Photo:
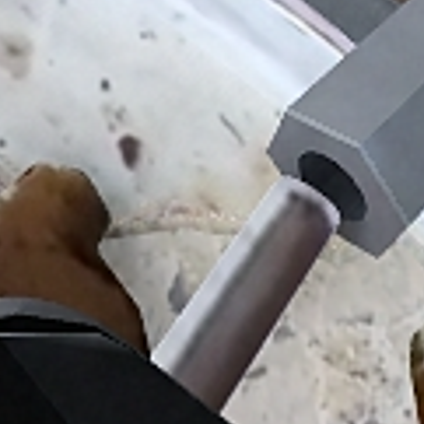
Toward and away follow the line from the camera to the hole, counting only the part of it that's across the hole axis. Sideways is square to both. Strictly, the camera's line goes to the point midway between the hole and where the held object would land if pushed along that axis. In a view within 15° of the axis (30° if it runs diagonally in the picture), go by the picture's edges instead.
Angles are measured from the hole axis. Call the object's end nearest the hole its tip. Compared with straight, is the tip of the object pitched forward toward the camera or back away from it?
The tip is pitched forward toward the camera.

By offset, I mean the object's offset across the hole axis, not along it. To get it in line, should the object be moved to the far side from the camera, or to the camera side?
To the camera side, 3 mm.

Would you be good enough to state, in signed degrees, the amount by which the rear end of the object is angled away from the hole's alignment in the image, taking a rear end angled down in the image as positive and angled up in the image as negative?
+11°
